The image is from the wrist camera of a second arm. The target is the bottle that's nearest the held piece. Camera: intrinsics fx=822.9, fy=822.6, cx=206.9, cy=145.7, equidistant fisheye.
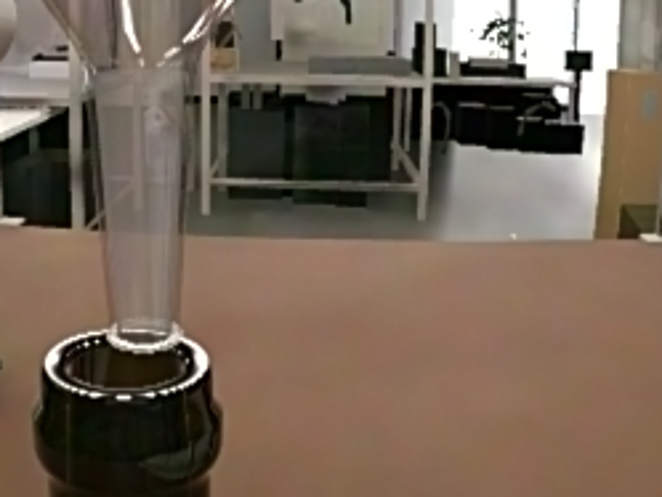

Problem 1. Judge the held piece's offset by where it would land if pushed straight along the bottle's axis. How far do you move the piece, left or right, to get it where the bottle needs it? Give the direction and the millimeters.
3 mm left
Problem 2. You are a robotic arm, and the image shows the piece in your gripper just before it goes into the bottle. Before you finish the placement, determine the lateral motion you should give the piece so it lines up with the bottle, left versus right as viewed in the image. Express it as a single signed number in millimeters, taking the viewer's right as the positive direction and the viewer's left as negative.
-3 mm
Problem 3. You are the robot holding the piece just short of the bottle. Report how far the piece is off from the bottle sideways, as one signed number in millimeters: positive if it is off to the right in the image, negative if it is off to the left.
+3 mm
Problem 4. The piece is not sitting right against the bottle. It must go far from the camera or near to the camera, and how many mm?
Far from the camera, by 4 mm.
